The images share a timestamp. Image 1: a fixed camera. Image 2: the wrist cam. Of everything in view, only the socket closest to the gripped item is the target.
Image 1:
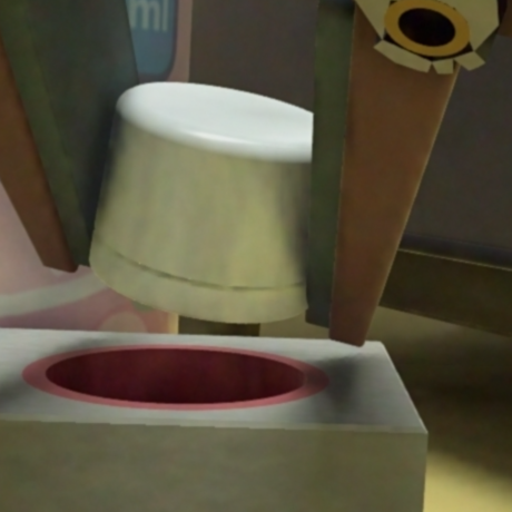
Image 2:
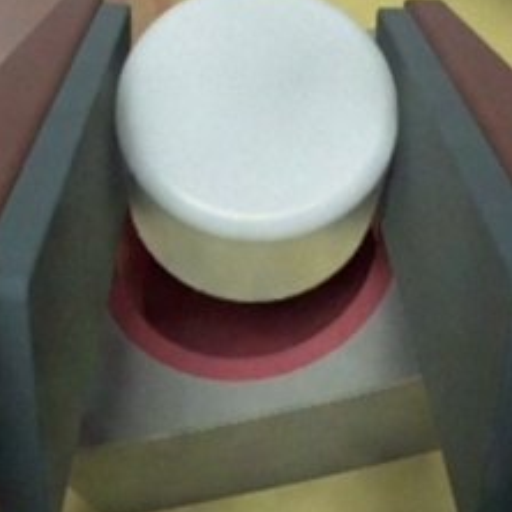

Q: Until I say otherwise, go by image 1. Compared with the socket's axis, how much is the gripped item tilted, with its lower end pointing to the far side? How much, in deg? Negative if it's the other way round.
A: 12.4
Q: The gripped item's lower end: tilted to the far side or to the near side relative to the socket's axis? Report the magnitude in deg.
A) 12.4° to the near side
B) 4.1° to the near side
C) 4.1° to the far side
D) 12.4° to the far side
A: D
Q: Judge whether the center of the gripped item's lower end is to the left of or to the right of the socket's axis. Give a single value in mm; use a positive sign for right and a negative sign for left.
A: 2.6
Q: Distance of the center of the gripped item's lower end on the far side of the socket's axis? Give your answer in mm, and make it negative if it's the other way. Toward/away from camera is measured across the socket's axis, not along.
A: -0.6
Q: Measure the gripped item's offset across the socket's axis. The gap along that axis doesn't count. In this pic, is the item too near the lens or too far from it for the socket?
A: Too near
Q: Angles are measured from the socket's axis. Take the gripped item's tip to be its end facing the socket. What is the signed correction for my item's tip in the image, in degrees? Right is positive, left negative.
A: 8.1°
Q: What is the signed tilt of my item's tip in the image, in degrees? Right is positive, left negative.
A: -8.1°
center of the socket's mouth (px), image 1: (177, 373)
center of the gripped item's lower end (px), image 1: (202, 277)
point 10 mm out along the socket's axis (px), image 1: (179, 290)
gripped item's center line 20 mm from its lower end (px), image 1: (233, 111)
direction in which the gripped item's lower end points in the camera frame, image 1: [-0.20, 0.91, 0.35]
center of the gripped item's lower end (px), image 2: (252, 180)
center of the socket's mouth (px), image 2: (245, 234)
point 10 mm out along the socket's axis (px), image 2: (229, 190)
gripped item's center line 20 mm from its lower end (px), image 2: (257, 98)
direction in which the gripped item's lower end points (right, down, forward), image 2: [0.00, 0.41, 0.91]
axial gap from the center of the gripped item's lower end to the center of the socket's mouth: 11.6 mm
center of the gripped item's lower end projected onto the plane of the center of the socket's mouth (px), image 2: (268, 233)
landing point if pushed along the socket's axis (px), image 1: (199, 375)
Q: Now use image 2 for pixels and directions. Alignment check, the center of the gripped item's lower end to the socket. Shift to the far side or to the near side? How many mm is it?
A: far side, 0.8 mm
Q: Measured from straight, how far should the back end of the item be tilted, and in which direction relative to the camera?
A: 12.8°, away from the camera
